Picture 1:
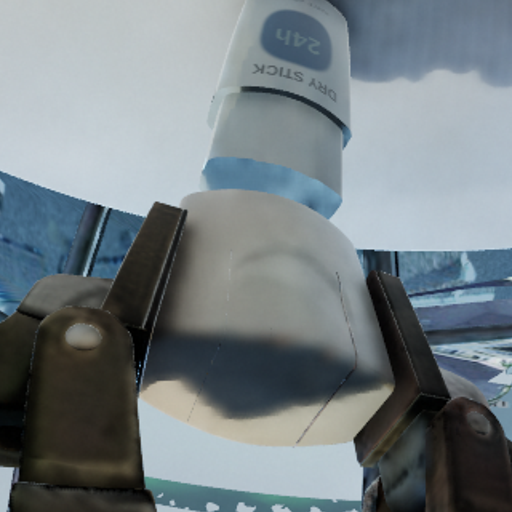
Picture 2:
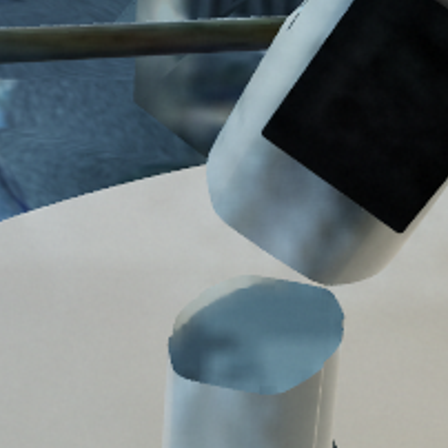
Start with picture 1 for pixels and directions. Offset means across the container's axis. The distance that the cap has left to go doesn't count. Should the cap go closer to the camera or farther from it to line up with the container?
Farther
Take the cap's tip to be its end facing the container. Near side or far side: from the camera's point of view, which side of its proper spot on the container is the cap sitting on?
Near side
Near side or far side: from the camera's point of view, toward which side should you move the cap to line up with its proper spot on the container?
Far side
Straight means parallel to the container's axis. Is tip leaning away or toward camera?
away
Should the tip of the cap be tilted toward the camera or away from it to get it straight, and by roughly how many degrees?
Toward the camera, 26°
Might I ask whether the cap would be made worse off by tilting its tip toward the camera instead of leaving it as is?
No
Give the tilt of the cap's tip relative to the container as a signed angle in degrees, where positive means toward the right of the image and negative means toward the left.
-4°
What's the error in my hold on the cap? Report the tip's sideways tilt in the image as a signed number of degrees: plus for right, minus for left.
-4°
